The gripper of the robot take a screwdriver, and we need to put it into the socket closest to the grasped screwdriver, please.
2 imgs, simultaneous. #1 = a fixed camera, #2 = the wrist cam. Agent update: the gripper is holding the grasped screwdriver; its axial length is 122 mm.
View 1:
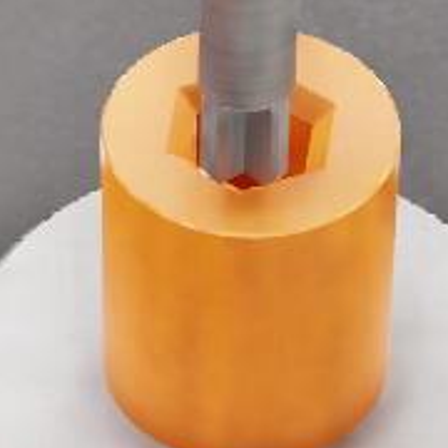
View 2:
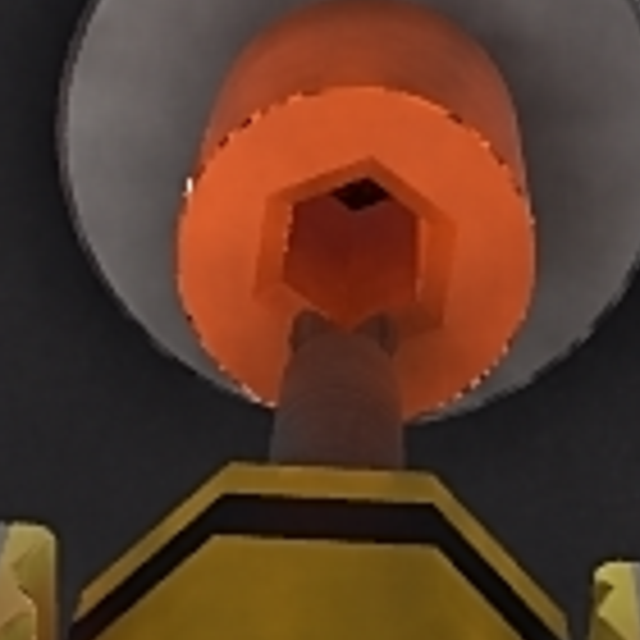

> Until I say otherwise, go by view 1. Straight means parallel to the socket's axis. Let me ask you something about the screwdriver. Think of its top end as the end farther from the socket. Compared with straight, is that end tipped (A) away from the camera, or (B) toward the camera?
A
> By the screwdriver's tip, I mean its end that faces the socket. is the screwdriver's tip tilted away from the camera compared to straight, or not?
no
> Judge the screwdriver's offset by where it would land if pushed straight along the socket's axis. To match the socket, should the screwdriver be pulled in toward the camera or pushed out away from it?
Pushed out
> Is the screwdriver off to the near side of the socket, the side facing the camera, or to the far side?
near
